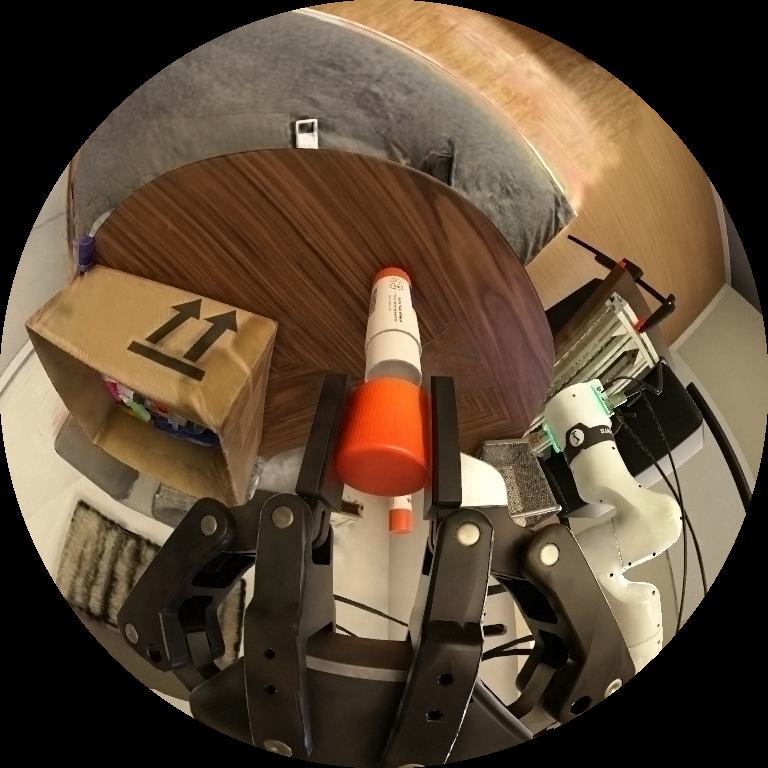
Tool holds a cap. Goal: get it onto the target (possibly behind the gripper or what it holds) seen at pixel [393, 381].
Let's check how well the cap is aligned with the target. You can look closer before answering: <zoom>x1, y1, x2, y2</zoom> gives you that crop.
<zoom>270, 230, 550, 510</zoom>
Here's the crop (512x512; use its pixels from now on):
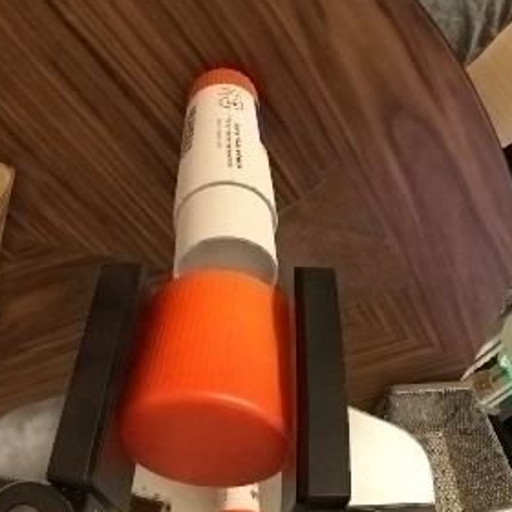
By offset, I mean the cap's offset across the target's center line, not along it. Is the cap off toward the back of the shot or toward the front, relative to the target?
Toward the front
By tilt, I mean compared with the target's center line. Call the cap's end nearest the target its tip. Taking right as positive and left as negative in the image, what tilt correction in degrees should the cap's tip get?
-5°
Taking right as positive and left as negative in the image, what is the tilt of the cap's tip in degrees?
5°
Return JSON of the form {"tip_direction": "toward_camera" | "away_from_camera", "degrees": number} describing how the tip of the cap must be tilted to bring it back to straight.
{"tip_direction": "toward_camera", "degrees": 5}
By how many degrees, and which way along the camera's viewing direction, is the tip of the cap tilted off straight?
5° away from the camera
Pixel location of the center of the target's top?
[225, 276]
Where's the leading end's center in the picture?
[220, 327]
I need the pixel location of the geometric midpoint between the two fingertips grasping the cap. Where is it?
[219, 300]
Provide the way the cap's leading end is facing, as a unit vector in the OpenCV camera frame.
[0.11, -0.64, 0.76]
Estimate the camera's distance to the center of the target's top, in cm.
11.0 cm
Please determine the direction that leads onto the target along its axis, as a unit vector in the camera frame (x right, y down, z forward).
[0.02, -0.71, 0.71]
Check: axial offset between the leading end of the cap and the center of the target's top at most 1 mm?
No
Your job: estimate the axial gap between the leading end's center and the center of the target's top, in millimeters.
23
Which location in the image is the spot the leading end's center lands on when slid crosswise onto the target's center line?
[226, 358]
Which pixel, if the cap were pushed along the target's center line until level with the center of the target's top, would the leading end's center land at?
[220, 244]
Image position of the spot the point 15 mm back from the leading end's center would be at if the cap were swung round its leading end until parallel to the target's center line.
[220, 399]
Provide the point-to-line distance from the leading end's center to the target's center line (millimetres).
10
